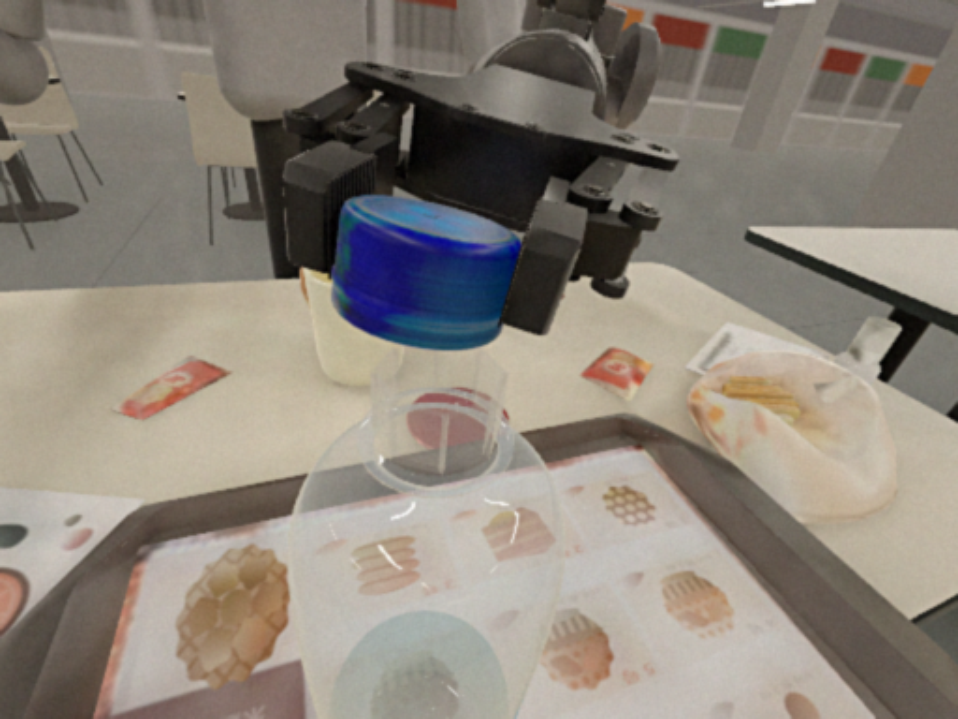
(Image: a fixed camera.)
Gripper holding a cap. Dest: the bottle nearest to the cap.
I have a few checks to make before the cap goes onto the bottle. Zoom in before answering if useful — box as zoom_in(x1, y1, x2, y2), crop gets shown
zoom_in(290, 190, 570, 470)
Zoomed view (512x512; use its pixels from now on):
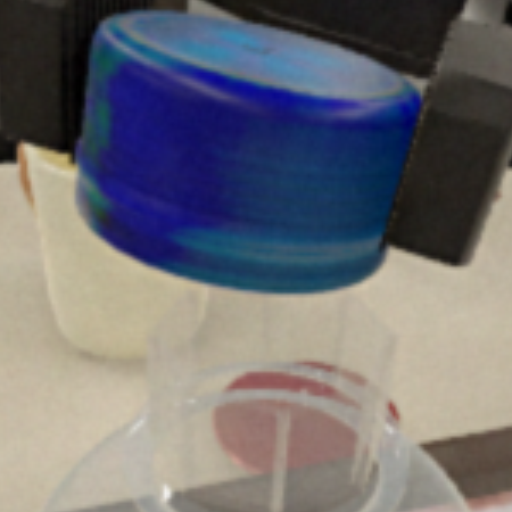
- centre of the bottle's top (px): (275, 336)
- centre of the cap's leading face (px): (236, 221)
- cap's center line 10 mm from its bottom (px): (253, 126)
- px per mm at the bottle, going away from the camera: 5.4
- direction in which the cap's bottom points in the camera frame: [-0.23, 0.86, 0.45]
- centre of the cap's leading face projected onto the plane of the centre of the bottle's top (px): (233, 309)
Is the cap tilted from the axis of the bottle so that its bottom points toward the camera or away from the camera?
toward
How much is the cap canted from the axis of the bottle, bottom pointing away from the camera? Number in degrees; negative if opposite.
-4
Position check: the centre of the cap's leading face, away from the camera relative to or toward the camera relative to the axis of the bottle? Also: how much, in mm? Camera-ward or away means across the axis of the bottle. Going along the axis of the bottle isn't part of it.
away, 5 mm
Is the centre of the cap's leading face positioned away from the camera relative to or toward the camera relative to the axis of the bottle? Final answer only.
away
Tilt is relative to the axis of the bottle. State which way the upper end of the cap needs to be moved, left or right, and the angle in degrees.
Left, 8 degrees
